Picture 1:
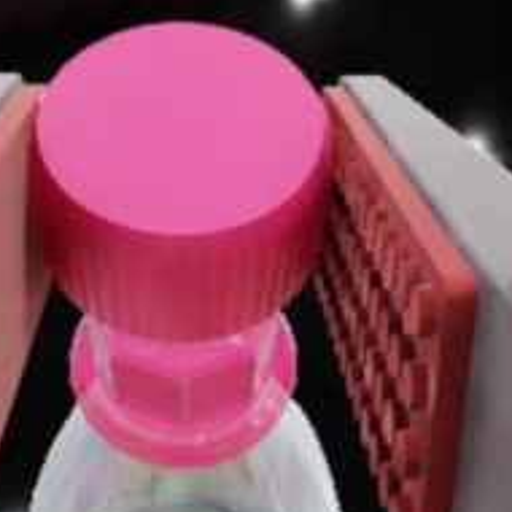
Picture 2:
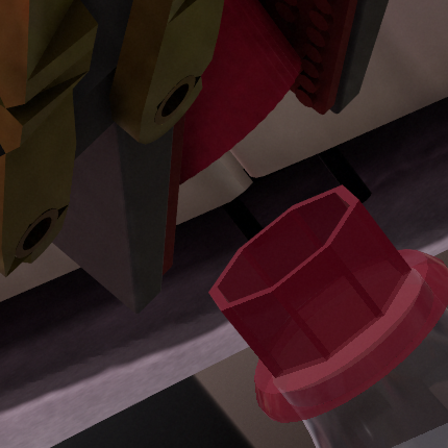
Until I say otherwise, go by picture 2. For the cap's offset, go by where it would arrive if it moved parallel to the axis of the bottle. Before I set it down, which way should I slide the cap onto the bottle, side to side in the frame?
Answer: Left

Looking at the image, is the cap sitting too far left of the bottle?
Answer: No

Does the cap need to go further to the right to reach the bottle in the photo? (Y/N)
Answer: N

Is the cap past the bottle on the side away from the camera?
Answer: No
